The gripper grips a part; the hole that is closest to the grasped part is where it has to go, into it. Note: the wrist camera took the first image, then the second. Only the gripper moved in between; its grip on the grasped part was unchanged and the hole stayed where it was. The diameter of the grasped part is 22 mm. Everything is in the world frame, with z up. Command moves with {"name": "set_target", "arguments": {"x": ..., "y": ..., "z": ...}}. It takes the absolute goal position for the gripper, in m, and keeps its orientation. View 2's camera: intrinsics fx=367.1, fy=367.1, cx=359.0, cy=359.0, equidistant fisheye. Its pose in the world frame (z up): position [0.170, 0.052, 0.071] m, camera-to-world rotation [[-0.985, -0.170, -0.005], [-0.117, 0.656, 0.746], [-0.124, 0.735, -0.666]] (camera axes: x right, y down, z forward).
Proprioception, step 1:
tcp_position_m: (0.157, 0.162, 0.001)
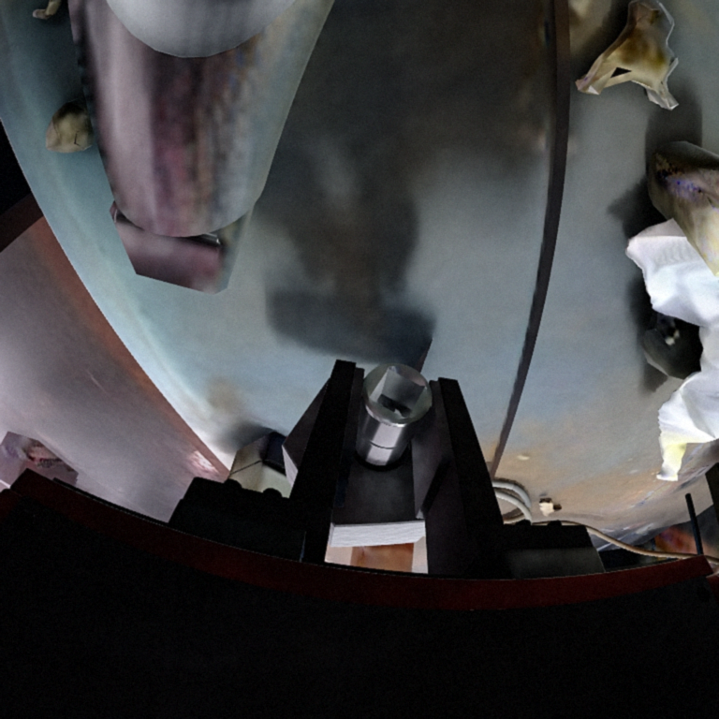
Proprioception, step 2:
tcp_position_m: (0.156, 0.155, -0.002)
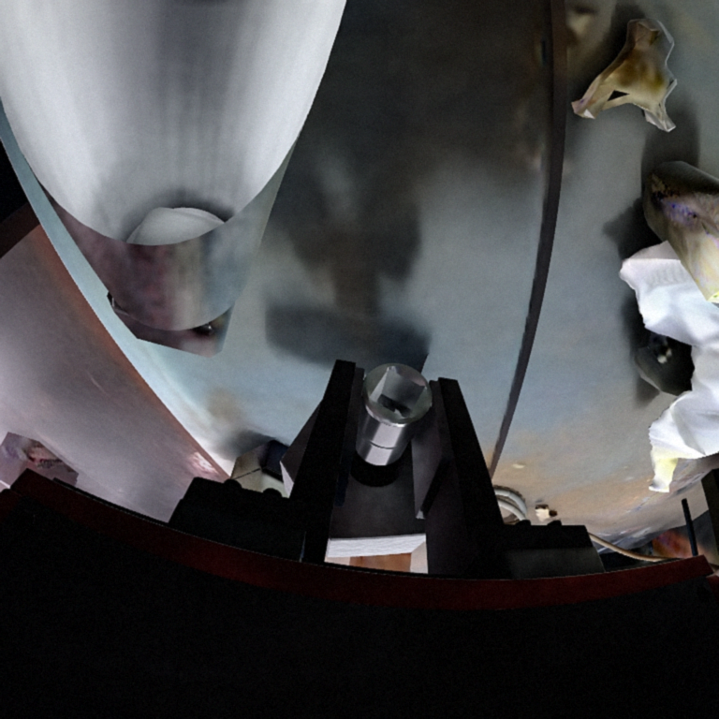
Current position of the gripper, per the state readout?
(0.156, 0.155, -0.002)
